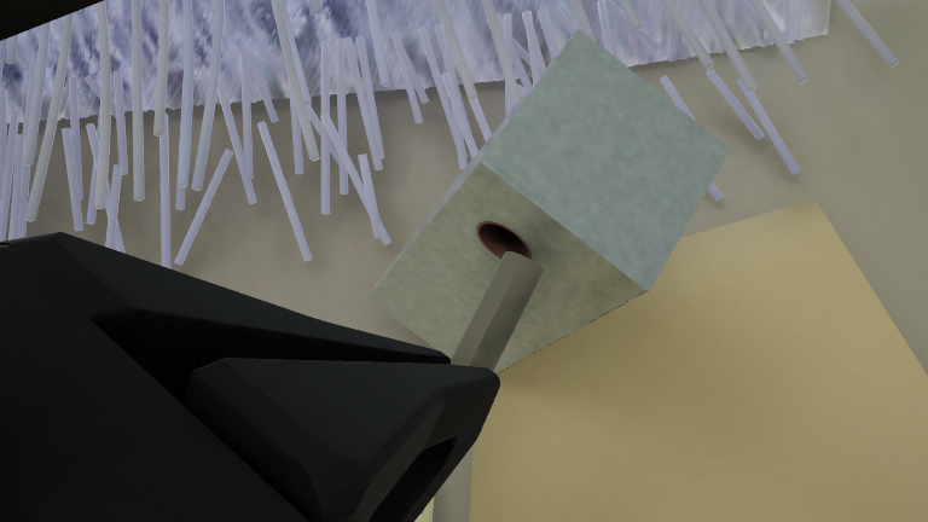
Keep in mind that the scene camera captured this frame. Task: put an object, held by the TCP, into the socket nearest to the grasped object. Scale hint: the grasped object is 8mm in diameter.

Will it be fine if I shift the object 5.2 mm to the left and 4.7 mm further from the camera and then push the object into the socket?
No. Swing the object's back end 7 degrees to the left and 16 degrees nearer to the camera, pivoting on its leading end. Then make that move, and slide it straight in.

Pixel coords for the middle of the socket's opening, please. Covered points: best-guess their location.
(503, 243)

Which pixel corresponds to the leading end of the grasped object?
(525, 260)

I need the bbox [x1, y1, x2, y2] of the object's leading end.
[505, 250, 544, 271]

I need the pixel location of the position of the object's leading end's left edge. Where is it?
(506, 250)

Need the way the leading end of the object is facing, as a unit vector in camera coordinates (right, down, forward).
[0.45, -0.87, 0.17]

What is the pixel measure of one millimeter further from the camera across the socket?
2.5

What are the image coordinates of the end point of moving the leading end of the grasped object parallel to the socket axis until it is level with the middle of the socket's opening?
(533, 248)

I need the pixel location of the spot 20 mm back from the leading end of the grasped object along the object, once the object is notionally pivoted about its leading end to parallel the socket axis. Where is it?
(470, 343)

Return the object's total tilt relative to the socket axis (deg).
18 degrees
